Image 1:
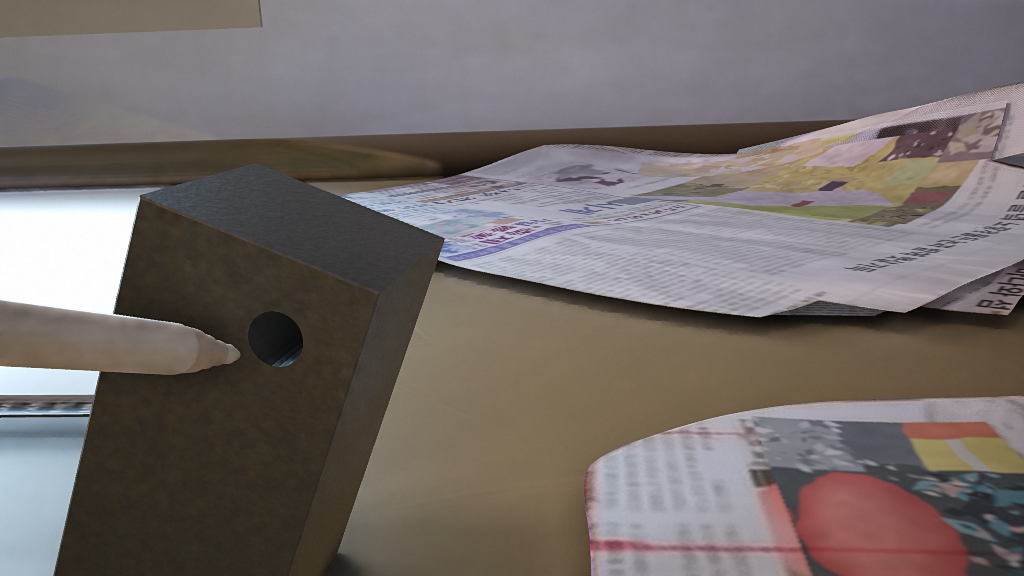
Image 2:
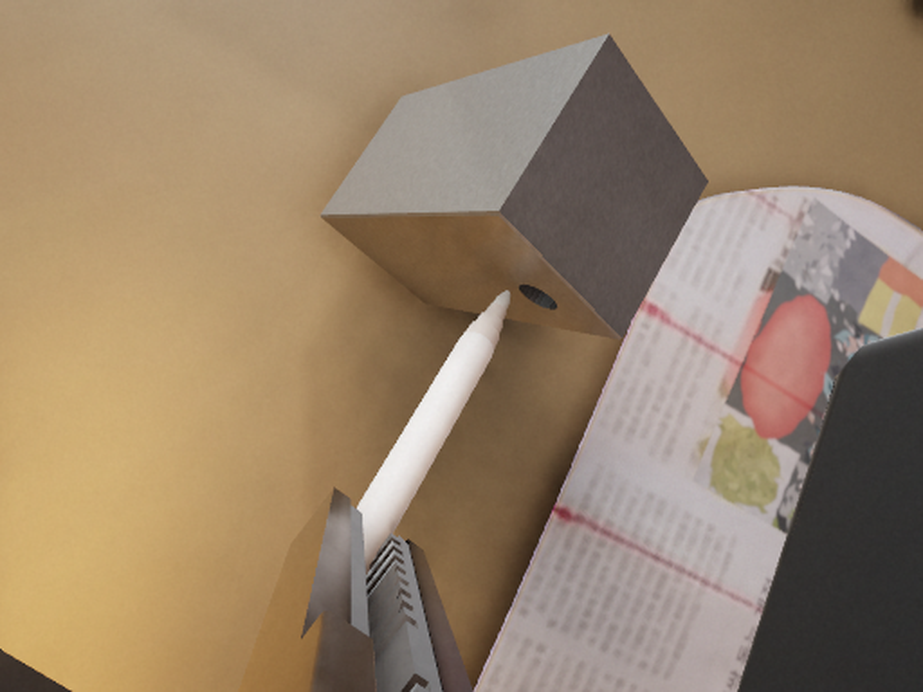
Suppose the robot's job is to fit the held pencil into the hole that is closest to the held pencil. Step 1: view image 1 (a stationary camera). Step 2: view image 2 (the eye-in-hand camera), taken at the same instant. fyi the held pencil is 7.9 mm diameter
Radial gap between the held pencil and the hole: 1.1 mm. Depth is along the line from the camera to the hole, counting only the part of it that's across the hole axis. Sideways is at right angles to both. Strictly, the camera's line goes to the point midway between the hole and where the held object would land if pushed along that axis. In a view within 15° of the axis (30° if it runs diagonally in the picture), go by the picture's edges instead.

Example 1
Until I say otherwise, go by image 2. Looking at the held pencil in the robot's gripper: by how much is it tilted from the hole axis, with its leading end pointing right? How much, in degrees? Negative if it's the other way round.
-1.0
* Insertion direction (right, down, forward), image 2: [0.51, -0.84, 0.20]
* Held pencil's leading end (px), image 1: (237, 355)
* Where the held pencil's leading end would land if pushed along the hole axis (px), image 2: (513, 283)
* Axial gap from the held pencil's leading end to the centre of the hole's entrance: 2.5 mm
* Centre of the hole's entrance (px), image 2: (537, 297)
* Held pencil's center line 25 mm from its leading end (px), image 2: (462, 370)
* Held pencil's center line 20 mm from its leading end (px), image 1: (165, 348)
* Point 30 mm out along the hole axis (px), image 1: (186, 404)
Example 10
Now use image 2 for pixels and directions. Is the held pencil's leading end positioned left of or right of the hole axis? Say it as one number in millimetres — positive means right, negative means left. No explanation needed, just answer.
-6.5
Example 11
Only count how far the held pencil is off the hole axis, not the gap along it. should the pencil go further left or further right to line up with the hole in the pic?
further right
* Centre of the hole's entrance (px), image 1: (275, 339)
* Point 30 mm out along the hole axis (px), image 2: (472, 407)
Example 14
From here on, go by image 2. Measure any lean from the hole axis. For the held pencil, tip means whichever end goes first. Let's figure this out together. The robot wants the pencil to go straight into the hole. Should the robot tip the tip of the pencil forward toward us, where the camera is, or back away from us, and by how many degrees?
Forward toward us, 22.4 degrees.
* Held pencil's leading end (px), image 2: (508, 292)
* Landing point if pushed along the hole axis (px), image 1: (243, 350)
